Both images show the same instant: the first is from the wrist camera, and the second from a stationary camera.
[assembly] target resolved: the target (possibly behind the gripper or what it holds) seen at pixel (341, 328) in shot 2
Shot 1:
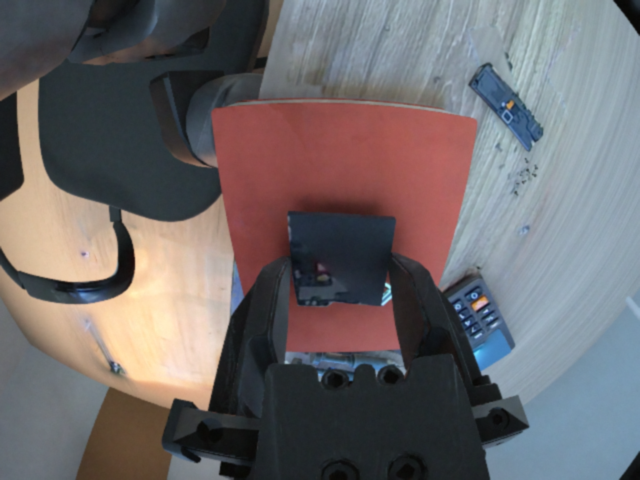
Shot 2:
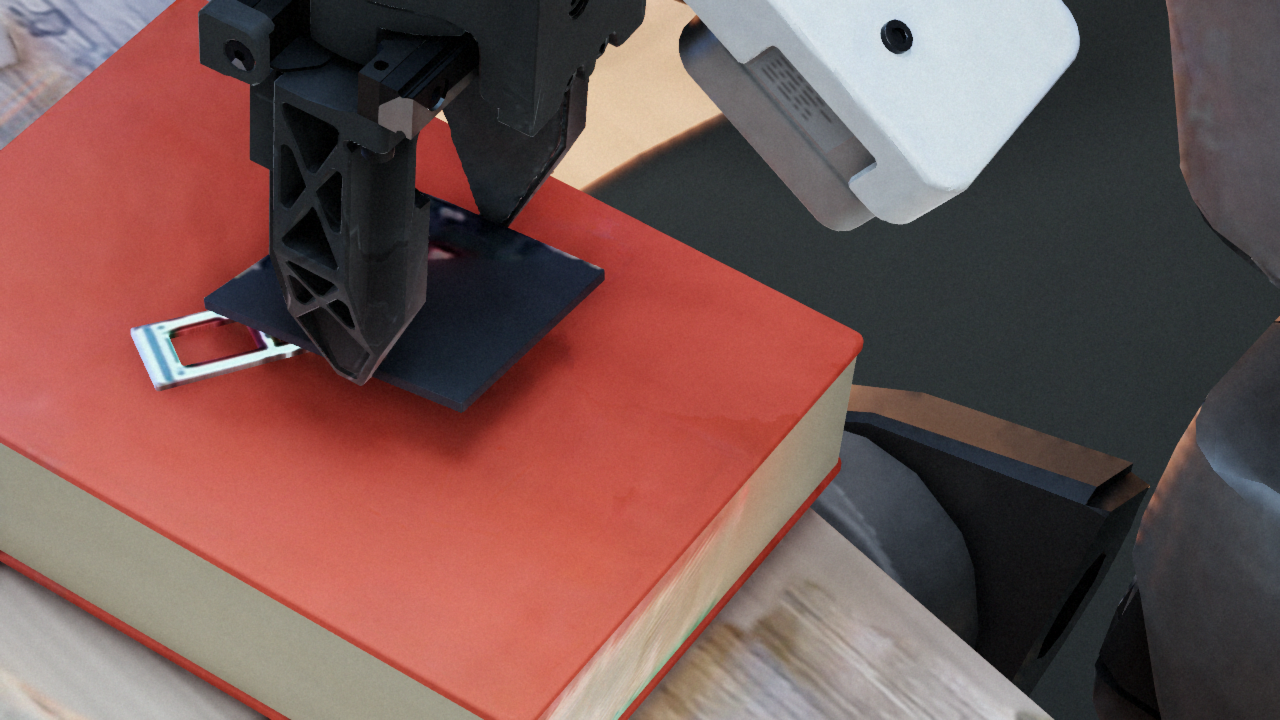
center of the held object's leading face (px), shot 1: [342, 264]
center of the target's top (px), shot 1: [344, 265]
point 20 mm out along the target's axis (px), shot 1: [347, 291]
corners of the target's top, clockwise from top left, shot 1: [209, 108], [479, 116], [415, 348], [257, 351]
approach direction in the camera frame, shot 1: [-0.01, -0.54, 0.84]
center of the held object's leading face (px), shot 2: [405, 293]
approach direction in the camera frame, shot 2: [-0.08, 0.67, 0.74]
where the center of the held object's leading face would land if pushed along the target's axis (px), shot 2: [402, 347]
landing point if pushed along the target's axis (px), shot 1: [339, 246]
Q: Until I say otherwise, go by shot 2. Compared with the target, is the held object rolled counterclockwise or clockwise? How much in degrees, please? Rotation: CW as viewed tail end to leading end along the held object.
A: 1 deg clockwise
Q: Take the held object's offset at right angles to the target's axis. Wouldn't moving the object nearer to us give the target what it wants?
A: No
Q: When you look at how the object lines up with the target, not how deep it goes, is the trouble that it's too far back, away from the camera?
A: No
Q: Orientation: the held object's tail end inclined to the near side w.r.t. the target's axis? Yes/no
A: no
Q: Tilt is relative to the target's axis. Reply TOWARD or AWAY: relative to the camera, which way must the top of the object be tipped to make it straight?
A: TOWARD
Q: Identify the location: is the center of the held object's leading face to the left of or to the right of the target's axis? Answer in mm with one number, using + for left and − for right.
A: -11.6
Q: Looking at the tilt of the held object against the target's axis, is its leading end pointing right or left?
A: right
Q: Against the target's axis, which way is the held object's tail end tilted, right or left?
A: left
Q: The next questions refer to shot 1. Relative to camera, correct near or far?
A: Far
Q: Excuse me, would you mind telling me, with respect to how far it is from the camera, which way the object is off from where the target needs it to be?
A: Too near the camera
